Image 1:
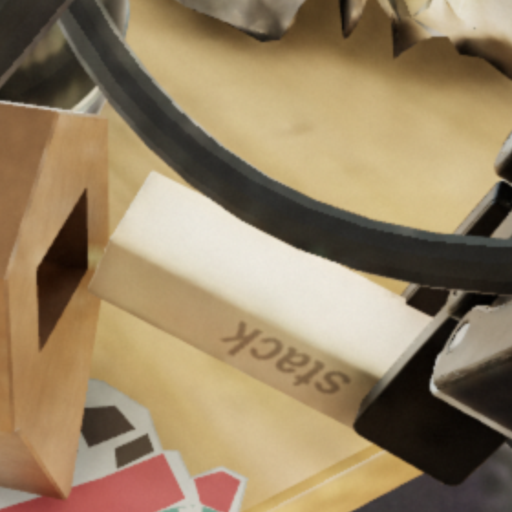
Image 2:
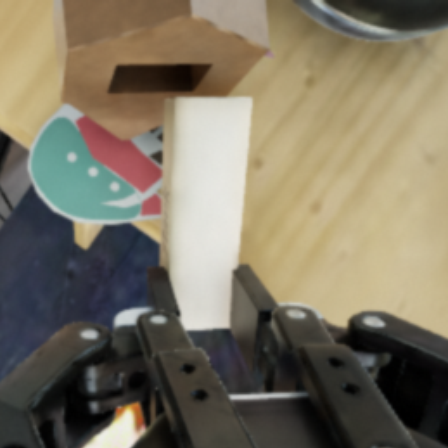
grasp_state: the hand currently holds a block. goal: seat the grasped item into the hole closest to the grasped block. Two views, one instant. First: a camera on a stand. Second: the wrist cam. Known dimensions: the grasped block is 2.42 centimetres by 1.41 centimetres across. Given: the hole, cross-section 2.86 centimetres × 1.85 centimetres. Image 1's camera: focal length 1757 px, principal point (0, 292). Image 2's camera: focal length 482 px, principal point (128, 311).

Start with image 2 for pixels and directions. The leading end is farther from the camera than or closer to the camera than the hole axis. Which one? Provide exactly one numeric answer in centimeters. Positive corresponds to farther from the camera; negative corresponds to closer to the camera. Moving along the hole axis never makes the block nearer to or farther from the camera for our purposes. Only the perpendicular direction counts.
0.49
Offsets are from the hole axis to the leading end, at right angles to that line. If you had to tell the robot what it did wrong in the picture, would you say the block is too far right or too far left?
I'd say it's too far right.
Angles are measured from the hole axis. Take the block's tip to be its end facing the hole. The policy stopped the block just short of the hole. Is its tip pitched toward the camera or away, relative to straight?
Its tip is pitched toward the camera.
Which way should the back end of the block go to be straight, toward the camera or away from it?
Toward the camera, by 19°.
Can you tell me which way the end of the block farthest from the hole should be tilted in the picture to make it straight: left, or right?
Right
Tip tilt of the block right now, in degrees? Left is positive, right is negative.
-8°
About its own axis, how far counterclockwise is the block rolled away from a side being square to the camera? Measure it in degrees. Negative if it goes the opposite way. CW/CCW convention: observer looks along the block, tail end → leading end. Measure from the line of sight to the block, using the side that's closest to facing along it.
-17
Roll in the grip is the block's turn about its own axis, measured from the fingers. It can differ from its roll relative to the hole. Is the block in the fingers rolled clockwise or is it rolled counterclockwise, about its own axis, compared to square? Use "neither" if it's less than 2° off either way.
Clockwise
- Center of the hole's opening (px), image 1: (63, 268)
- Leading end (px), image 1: (119, 229)
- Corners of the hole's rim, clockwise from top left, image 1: (86, 185), (88, 268), (39, 354), (36, 269)
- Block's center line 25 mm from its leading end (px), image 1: (239, 291)
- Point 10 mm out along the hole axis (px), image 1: (116, 277)
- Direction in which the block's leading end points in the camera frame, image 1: [-0.88, -0.46, 0.10]
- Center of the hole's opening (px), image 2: (157, 79)
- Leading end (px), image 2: (206, 98)
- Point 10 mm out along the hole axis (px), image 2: (161, 112)
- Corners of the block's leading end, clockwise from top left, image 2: (163, 98), (174, 96), (253, 97), (236, 99)
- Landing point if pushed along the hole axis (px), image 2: (205, 78)
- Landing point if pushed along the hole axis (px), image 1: (88, 224)
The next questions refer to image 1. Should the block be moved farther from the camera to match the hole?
No
